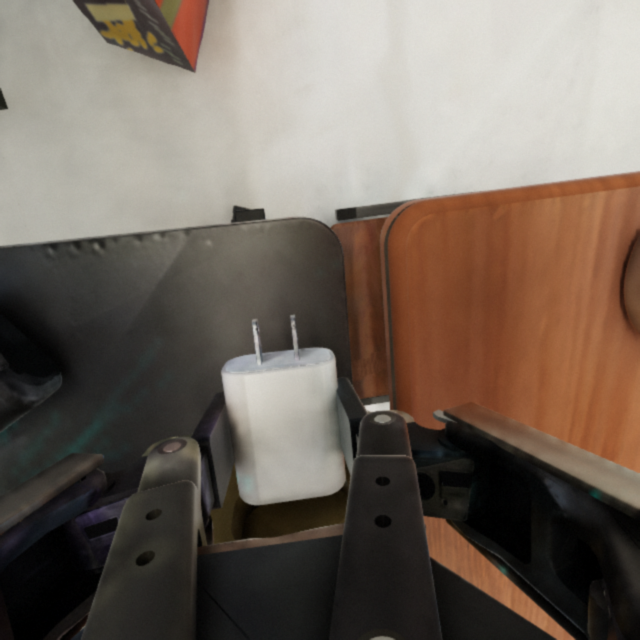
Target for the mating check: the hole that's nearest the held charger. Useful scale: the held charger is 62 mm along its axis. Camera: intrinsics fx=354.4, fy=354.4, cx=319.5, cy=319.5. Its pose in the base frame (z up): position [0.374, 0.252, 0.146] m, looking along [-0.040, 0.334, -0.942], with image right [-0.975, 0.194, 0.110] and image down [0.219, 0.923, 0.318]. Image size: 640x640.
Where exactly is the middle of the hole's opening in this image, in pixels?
(291, 502)

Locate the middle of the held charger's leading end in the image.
(293, 480)

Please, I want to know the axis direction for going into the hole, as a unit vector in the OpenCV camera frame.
[0.19, 0.92, 0.33]

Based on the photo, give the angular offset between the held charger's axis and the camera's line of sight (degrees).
56

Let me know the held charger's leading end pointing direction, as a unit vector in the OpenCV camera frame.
[0.09, 0.98, 0.18]

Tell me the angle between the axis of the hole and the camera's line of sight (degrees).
45

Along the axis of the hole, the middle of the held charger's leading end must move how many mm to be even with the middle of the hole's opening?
4.3 mm

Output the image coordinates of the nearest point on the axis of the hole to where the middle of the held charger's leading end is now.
(288, 493)

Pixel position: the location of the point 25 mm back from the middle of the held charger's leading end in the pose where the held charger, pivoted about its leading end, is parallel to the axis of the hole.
(277, 425)

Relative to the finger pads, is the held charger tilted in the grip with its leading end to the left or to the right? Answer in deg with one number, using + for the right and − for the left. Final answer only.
0

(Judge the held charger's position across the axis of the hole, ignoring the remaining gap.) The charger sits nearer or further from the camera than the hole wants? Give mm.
Further, 5.2 mm.

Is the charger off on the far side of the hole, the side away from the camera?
Yes

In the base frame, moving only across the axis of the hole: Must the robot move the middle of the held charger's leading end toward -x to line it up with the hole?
No

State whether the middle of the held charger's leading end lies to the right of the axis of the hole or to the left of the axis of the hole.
Right

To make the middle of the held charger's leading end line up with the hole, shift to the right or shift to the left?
Left

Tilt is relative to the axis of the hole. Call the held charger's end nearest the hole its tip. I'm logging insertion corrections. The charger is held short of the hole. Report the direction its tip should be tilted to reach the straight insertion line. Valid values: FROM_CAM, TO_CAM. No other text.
FROM_CAM

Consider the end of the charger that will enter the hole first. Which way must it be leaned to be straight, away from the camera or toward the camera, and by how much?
Away from the camera, 8°

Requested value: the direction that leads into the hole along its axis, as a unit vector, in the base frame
[0.00, 1.00, 0.00]

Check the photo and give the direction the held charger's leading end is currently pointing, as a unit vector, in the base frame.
[0.12, 0.98, 0.15]

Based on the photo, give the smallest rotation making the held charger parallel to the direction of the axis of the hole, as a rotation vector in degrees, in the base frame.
[-9, 0, 7]

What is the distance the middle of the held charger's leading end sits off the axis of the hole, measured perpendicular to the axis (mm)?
6.0
